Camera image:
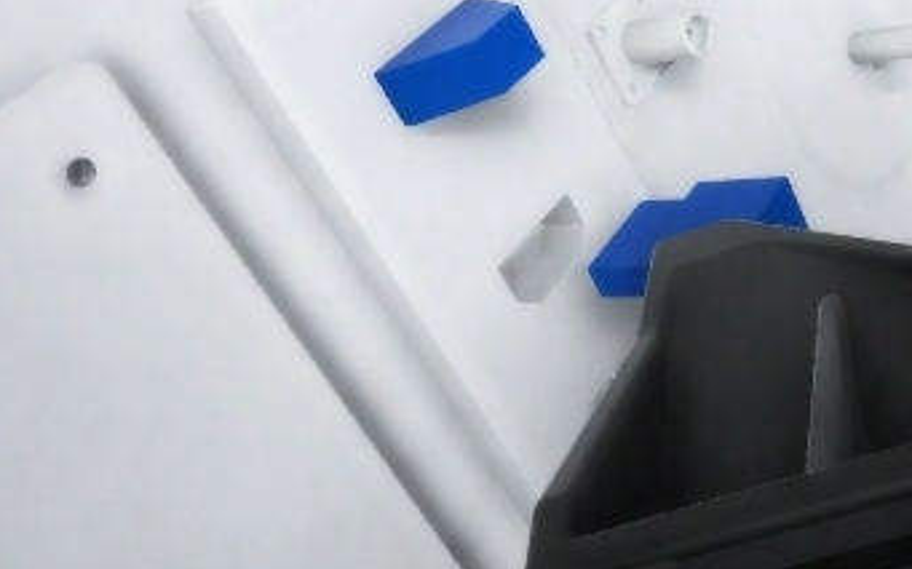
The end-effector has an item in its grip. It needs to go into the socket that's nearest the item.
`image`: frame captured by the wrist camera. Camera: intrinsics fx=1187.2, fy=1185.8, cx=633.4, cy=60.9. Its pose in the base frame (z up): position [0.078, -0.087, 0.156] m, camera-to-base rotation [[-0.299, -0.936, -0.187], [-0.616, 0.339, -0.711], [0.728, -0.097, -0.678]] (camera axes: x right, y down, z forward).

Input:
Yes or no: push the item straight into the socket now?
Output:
No. Tilt the item's back end 5 degrees to the near side, pivoting on its leading end. Move the item 5.5 mm to the near side. Then guide it straight in.

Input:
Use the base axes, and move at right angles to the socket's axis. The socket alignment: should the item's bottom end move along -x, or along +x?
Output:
+x

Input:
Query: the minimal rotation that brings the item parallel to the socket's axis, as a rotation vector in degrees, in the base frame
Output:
[-5, 1, 0]

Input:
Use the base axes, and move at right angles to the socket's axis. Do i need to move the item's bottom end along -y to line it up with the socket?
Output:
No
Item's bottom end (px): (625, 255)
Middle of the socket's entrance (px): (548, 254)
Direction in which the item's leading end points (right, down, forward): [-0.78, 0.11, 0.61]
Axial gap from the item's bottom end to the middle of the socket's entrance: 11.6 mm
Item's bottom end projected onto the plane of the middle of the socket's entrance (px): (573, 254)
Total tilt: 5 degrees
